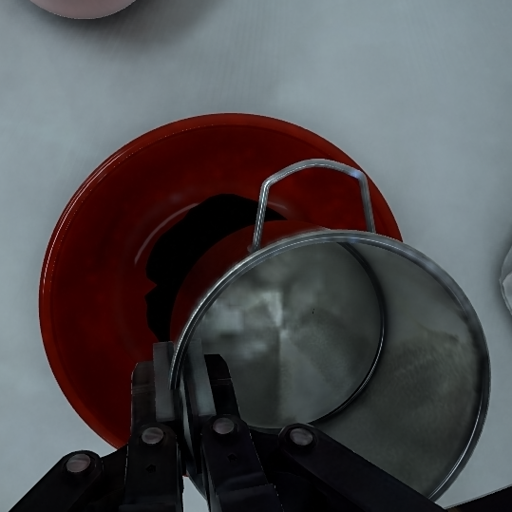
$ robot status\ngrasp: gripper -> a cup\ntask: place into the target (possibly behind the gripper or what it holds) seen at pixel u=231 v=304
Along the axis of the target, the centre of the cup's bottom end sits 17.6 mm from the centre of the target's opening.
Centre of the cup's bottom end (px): (280, 329)
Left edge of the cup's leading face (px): (170, 332)
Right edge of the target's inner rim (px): (400, 299)
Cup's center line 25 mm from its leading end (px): (296, 349)
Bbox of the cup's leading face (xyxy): [171, 221, 385, 433]
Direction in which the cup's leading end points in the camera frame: [-0.09, -0.13, 0.99]
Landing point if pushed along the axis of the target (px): (269, 317)
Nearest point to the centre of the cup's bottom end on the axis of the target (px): (239, 315)
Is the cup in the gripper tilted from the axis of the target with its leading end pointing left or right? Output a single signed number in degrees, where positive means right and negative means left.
1.7
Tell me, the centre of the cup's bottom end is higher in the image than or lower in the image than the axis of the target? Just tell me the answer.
Lower
